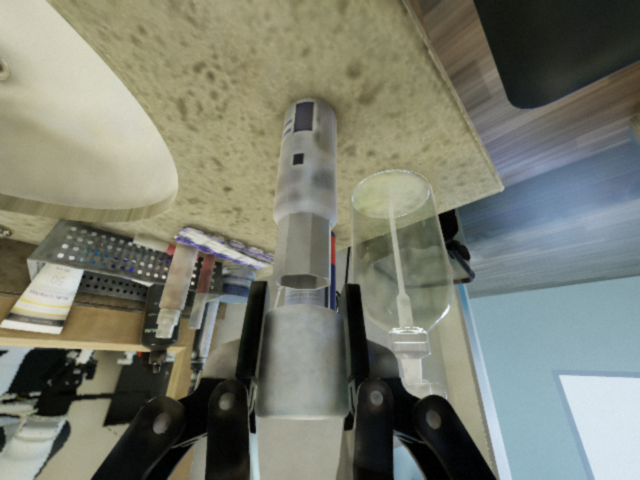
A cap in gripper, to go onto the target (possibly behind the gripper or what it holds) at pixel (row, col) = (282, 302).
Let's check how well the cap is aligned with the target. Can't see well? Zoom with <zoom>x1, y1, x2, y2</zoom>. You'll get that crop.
<zoom>110, 200, 390, 480</zoom>
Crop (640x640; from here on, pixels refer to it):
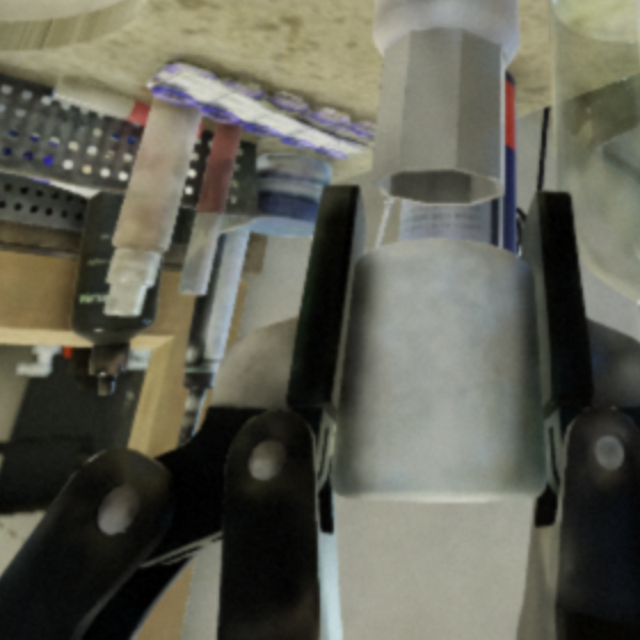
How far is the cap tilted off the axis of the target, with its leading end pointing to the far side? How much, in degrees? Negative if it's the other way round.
+11.5
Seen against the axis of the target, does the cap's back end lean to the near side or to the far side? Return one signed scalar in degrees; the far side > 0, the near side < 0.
-11.5
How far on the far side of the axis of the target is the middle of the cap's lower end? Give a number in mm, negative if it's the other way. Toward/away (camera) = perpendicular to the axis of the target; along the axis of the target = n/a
-6.4
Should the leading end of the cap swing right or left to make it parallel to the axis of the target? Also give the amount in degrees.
right, 0.5°
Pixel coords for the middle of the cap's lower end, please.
x=443, y=270
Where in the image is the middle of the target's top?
x=439, y=188
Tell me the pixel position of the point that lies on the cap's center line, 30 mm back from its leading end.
x=437, y=449
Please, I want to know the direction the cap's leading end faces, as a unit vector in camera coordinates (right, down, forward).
[0.00, -0.79, 0.61]
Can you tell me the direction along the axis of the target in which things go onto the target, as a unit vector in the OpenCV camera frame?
[0.02, -0.90, 0.44]
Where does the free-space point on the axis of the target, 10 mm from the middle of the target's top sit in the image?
x=436, y=233
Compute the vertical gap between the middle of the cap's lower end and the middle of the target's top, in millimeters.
18.4 mm
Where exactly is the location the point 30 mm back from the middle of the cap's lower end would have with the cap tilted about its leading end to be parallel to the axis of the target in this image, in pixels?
x=435, y=449
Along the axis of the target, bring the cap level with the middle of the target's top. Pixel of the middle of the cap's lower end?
x=448, y=179
